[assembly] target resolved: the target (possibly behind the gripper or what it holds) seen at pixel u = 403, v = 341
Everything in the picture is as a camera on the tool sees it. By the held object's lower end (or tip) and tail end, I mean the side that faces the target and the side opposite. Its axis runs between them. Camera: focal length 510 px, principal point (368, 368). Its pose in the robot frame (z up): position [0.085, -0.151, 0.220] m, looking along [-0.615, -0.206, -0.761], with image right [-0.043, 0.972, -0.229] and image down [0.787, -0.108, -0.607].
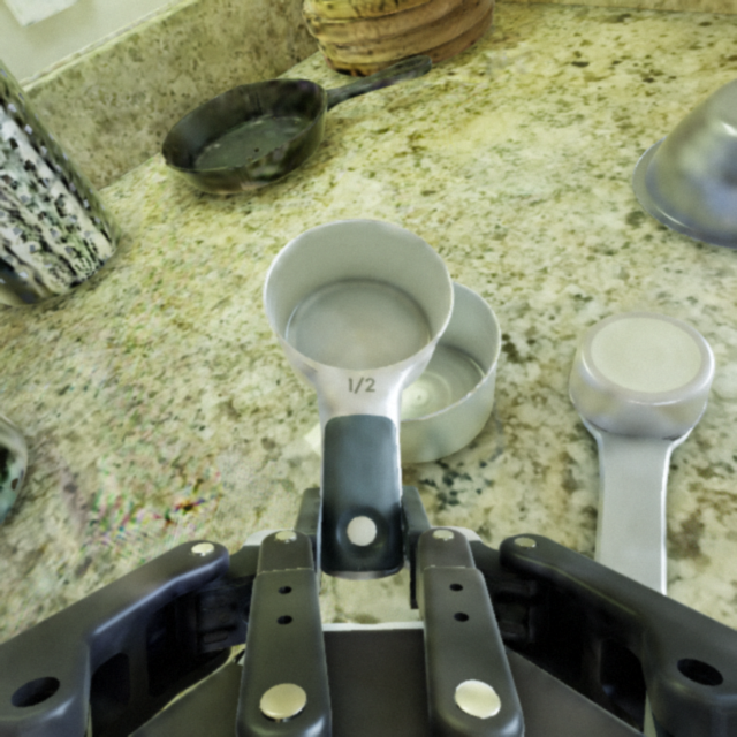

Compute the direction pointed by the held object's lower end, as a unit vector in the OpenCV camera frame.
[-0.02, 0.48, 0.88]
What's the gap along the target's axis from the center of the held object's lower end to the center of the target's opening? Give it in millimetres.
11.9 mm
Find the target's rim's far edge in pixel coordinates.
(382, 283)
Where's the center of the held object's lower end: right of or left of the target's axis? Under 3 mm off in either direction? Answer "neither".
Left
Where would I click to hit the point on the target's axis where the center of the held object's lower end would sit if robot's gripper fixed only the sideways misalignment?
(398, 323)
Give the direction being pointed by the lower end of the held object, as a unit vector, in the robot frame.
[-0.17, -0.25, -0.95]
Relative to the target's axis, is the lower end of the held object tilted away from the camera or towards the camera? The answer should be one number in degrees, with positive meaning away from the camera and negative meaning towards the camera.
13
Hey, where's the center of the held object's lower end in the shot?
(358, 337)
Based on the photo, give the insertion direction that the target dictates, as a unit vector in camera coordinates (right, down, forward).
[0.23, 0.61, 0.76]
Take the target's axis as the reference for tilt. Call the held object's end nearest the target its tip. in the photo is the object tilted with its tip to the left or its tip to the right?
left
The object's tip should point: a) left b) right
b
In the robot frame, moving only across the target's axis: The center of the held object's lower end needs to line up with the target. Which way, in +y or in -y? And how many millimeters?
+y, 17.8 mm
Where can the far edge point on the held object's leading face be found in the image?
(344, 279)
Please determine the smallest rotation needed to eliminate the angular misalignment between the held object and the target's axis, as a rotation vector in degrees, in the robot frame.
[15, -10, 0]
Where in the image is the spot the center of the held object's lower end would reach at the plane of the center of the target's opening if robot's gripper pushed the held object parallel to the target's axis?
(364, 354)
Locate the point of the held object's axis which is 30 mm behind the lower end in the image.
(358, 296)
